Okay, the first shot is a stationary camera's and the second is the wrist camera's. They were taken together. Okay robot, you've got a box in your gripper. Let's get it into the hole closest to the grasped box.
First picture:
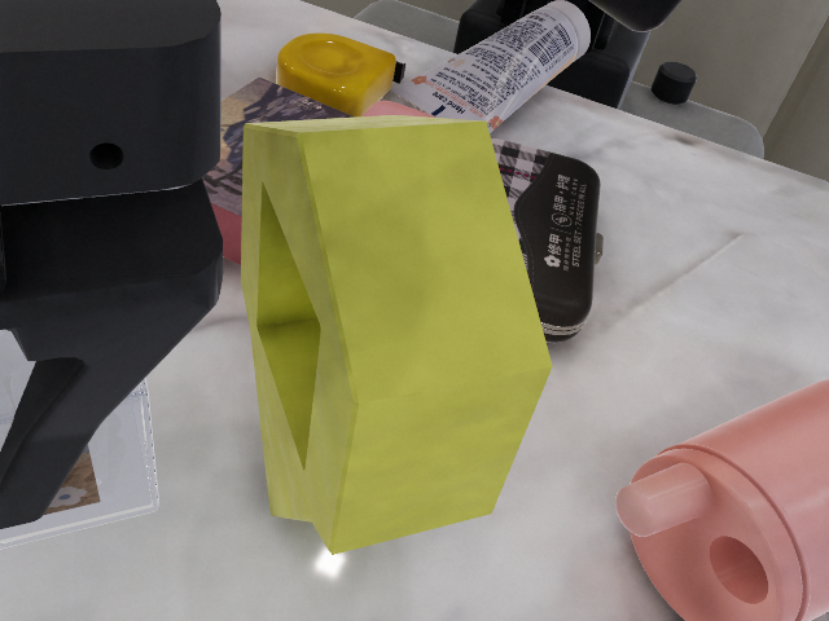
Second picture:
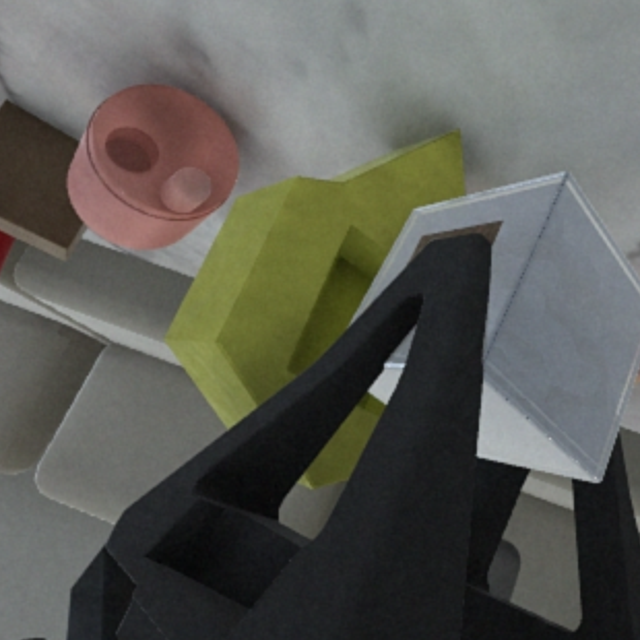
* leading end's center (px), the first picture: (135, 361)
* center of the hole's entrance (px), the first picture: (283, 327)
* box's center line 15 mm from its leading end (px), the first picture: (50, 376)
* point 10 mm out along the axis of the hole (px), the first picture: (236, 334)
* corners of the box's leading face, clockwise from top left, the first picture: (109, 201), (149, 392), (160, 512), (126, 339)
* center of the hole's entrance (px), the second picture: (378, 331)
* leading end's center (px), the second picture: (431, 334)
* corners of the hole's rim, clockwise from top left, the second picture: (350, 223), (451, 301), (404, 428), (285, 369)
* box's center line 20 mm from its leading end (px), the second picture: (493, 334)
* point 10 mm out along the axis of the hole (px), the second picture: (400, 331)
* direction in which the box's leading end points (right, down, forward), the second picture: [-0.68, -0.03, 0.73]
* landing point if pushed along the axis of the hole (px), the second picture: (358, 332)
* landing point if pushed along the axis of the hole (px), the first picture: (292, 337)

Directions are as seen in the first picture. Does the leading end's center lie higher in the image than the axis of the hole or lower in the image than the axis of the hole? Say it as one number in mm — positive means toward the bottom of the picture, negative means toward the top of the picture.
2

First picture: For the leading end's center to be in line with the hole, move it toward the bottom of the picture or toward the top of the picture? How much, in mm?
up, 2 mm

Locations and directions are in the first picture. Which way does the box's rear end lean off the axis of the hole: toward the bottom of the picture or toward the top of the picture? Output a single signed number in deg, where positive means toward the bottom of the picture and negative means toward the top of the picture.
1.0

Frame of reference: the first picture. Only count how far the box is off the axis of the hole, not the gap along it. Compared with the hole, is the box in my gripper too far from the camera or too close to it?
It's too close to the camera.

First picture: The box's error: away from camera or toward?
Toward the camera.

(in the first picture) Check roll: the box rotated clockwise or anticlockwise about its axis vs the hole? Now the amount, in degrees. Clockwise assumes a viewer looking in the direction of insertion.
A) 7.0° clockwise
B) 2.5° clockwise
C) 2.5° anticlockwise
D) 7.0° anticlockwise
A

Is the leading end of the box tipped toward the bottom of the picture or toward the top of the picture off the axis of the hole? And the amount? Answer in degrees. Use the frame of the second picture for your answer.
down, 0.8°

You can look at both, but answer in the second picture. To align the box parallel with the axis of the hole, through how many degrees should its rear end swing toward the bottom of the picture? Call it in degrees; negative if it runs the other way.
0.8
